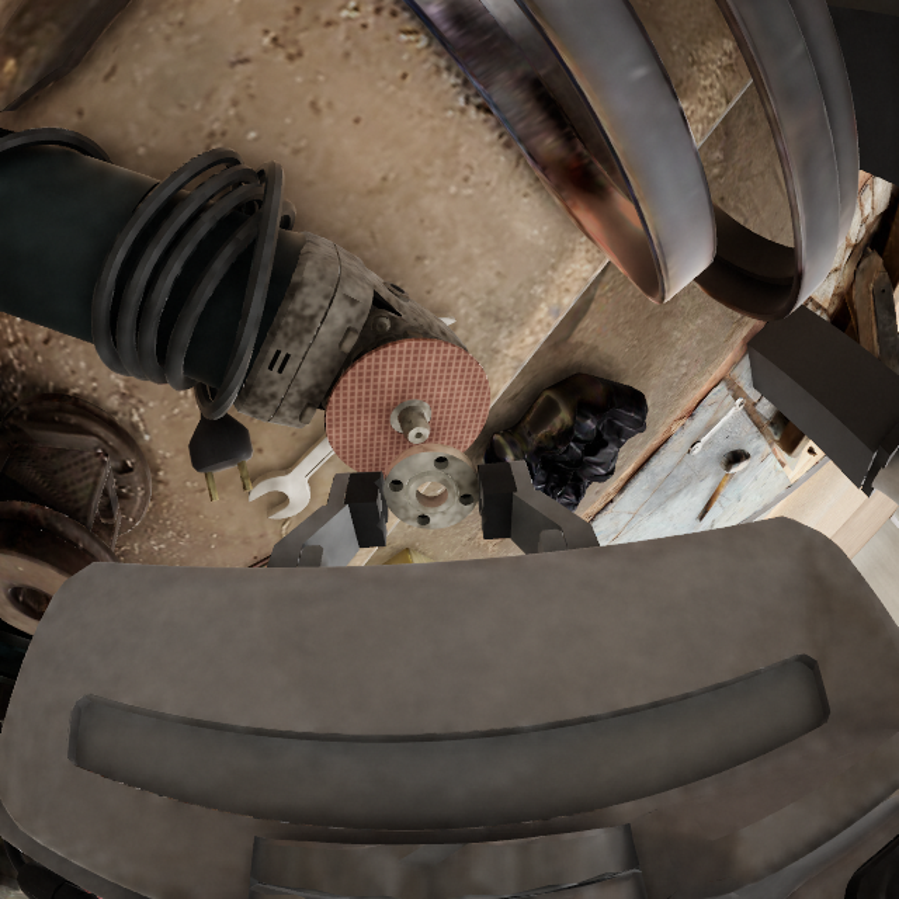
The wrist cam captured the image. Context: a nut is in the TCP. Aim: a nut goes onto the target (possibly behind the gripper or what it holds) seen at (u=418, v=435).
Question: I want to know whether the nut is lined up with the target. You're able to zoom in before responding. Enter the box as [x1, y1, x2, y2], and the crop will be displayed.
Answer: [350, 390, 500, 540]
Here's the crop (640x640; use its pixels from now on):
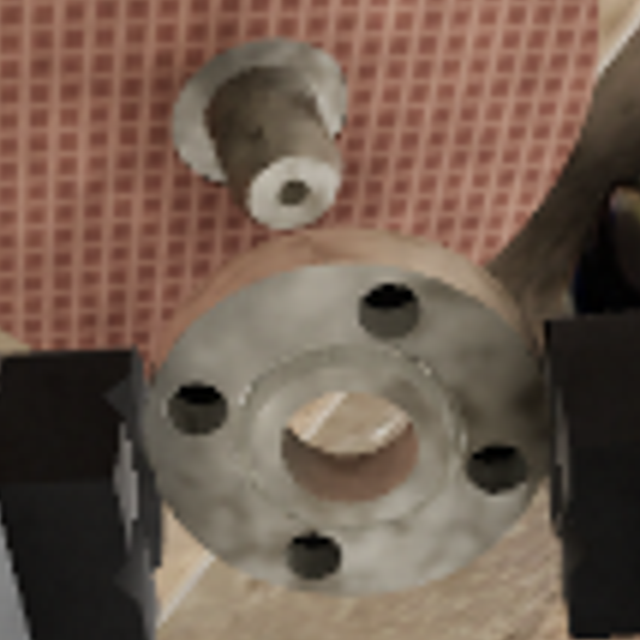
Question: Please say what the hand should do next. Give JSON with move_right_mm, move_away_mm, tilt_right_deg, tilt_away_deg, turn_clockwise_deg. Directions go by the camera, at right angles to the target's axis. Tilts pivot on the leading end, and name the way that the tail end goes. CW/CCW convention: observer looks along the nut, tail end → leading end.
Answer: {"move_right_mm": 2.1, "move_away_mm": -1.7, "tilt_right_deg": 12, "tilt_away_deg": 15, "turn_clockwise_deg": 0}
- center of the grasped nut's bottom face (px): (348, 400)
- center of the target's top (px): (293, 193)
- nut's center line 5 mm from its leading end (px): (349, 440)
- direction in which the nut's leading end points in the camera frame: [-0.04, -0.51, 0.86]
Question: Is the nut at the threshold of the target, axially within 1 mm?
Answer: no
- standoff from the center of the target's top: 21.7 mm
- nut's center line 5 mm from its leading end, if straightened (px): (367, 448)
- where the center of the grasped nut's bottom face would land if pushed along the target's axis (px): (275, 216)
